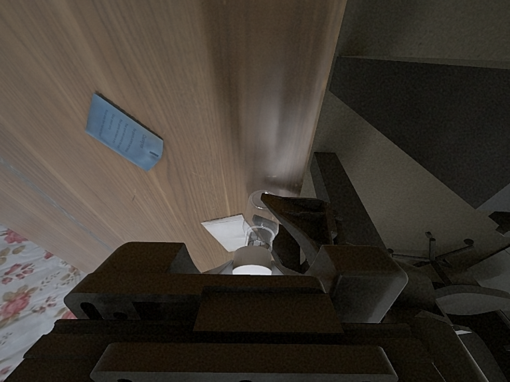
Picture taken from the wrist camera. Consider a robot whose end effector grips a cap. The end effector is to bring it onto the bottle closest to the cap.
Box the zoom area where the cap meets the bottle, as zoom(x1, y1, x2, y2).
zoom(200, 200, 300, 300)
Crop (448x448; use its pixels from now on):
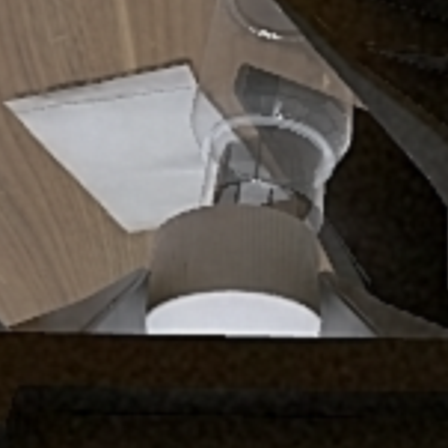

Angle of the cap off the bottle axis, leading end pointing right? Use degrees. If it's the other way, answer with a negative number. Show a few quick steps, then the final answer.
Leading end at (234, 246)
10 mm back along its center line: (233, 292)
If it were straight, that would be at (228, 291)
The difference has a component of 5.6 px right
At about 4.73 px/mm, that's 5.6 / 4.73 = 1.2 mm
Its back end leans asin(1.2 / 10) = 7° that way, so its leading end points left
=> -7

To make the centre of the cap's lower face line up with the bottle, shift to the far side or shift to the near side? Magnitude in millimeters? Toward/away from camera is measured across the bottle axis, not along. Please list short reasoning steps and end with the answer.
Leading end at (234, 246), bottle at (261, 206)
Gap along the axis ≈ 20.4 mm
Pushed straight on, it lands at (246, 166)
Its miss has a component of 36.8 px to the near side
Scale that way ≈ 2.17 px/mm
Offset = 36.8 / 2.17 = 17.0 mm
=> Far side, 17.0 mm

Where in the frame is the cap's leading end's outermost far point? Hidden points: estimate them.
(230, 284)

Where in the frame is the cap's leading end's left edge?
(151, 243)

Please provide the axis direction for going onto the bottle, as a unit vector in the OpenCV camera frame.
[0.13, -0.65, 0.75]

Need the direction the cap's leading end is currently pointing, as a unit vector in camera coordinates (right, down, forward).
[0.01, -0.66, 0.75]

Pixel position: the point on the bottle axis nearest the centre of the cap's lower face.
(251, 284)
